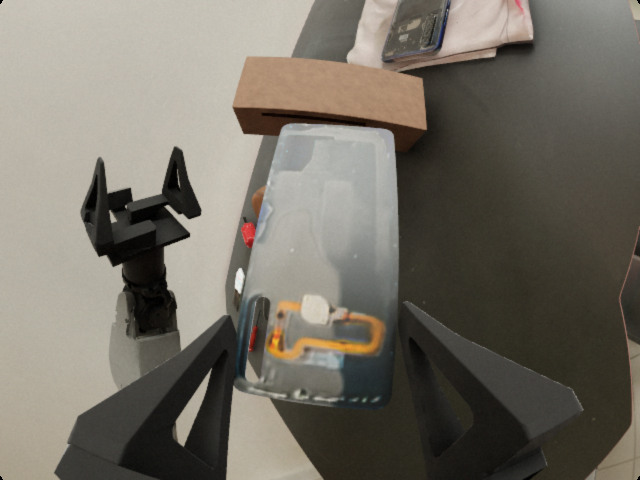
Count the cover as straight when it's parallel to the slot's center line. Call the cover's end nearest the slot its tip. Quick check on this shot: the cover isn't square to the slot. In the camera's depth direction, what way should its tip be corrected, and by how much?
Toward the camera, 18°
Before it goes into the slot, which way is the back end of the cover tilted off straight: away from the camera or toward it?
The back end is tilted 18° toward the camera.
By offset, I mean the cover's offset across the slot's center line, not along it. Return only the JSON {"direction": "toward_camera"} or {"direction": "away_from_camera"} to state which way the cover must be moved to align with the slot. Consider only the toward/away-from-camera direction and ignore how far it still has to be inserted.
{"direction": "away_from_camera"}
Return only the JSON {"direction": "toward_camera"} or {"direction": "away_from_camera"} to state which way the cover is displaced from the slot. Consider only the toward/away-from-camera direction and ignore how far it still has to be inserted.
{"direction": "toward_camera"}
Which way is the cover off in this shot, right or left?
It's off to the right.
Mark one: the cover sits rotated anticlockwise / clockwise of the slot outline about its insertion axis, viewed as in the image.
anticlockwise
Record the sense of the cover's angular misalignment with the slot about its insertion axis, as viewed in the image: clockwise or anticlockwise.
anticlockwise
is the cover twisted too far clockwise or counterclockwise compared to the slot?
counterclockwise
